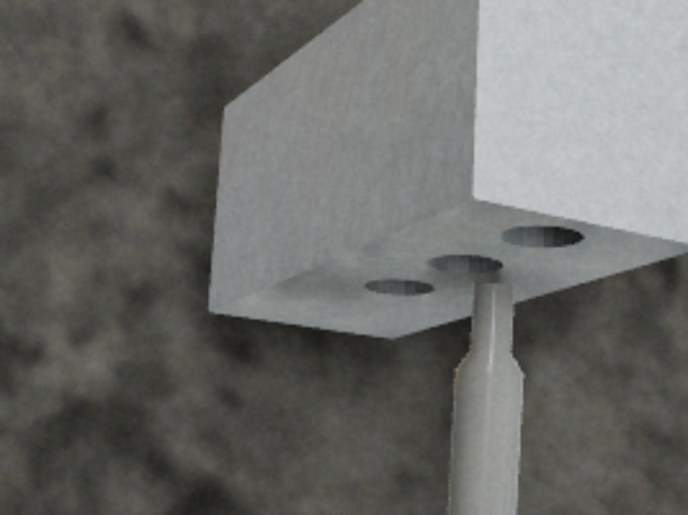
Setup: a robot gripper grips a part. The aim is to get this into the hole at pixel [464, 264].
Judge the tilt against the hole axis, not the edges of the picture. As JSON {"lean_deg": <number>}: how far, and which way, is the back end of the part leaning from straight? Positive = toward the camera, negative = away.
{"lean_deg": -13}
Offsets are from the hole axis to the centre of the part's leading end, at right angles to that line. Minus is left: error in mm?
4 mm
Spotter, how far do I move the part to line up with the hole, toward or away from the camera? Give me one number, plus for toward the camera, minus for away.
+6 mm
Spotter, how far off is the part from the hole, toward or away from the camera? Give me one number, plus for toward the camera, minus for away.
-6 mm
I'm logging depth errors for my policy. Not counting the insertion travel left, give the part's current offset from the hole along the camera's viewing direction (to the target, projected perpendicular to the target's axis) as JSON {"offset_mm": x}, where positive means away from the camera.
{"offset_mm": 6}
